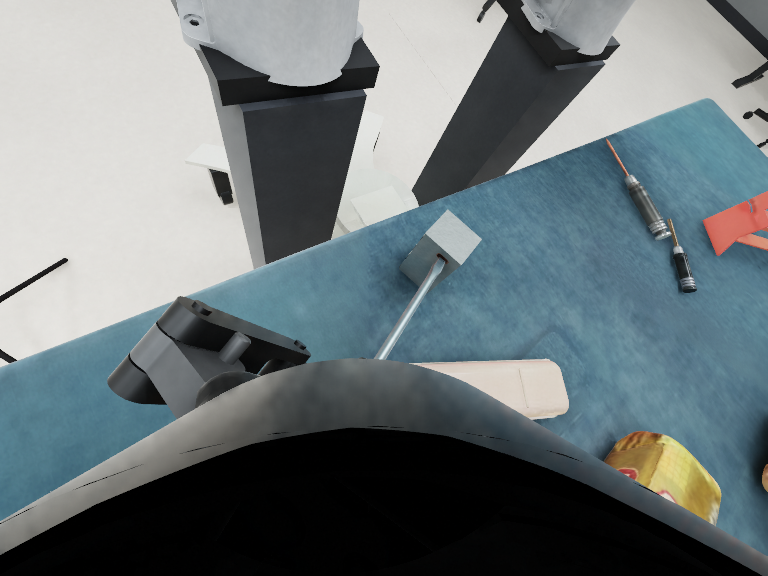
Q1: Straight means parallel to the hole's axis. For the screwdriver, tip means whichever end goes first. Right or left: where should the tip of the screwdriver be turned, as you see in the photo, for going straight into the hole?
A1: right
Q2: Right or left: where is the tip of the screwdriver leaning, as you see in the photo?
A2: left
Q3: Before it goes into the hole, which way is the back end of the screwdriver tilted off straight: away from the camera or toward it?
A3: The back end is tilted 8° toward the camera.
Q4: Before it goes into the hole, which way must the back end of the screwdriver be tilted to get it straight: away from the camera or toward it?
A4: The back end must be tilted 8° away from the camera.
